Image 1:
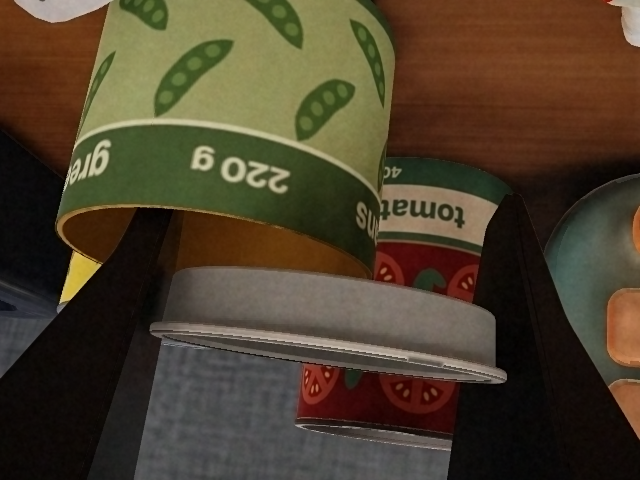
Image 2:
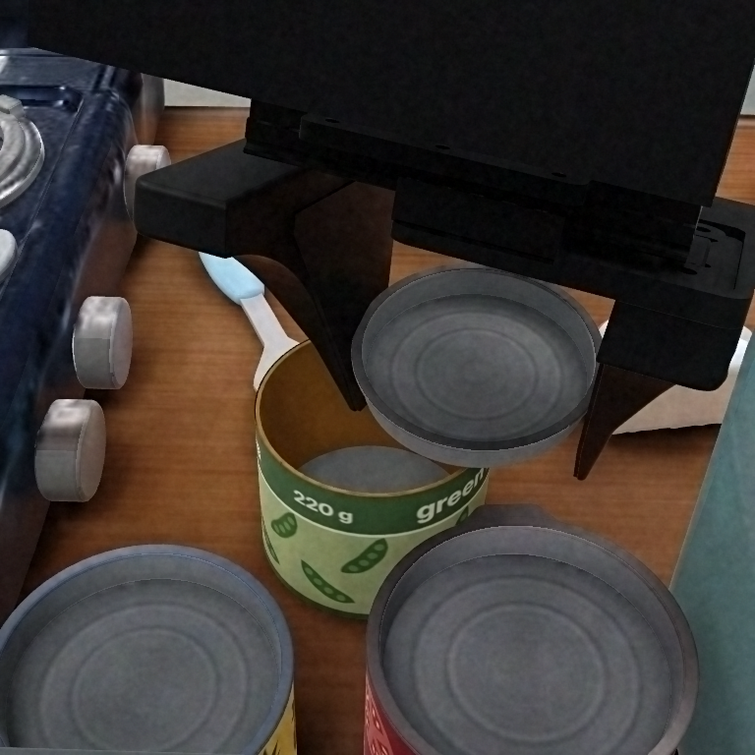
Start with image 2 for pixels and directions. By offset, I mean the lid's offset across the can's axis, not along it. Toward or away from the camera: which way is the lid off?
Away from the camera
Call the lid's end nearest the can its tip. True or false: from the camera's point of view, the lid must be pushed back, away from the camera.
False
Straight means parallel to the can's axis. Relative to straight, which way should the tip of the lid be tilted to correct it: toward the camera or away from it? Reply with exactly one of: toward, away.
toward
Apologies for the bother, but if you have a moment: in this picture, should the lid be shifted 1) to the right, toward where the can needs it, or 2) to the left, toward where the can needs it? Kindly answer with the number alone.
2
